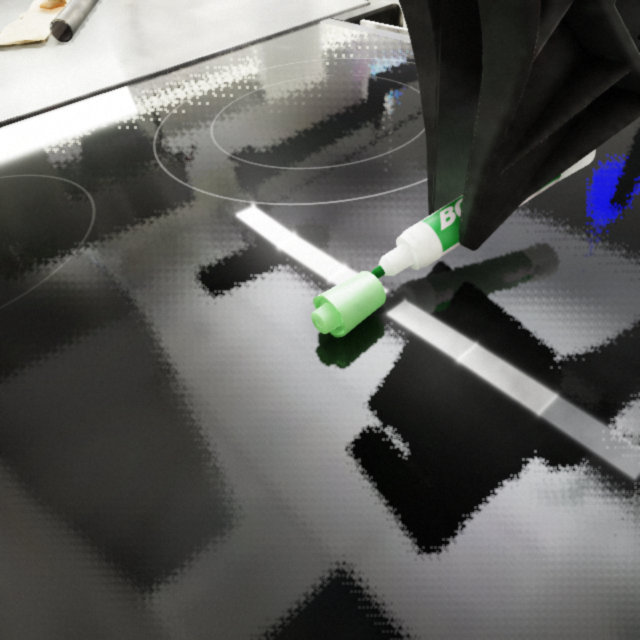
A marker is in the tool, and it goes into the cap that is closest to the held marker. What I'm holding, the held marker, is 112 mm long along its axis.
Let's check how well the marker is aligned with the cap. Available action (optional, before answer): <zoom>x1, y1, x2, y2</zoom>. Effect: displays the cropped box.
<zoom>320, 220, 440, 340</zoom>
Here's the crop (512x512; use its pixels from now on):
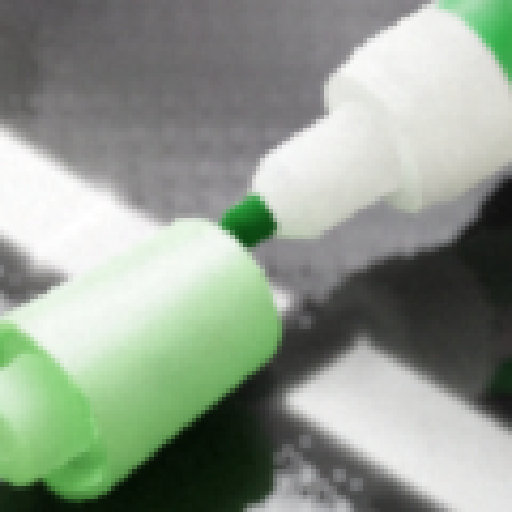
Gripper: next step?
Tilt the marker's tail end 16 degrees away from the camera, pivoting on its leading end. Move the marker 4.0 mm down in the image and 3.1 mm towards the camera. Then slide it straight in.
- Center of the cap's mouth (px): (221, 291)
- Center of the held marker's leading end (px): (213, 245)
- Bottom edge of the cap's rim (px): (262, 354)
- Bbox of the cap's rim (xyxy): [169, 224, 274, 357]
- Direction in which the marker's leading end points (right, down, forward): [-0.83, 0.53, -0.15]
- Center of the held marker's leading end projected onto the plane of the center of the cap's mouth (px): (183, 265)
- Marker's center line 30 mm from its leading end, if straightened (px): (425, 107)
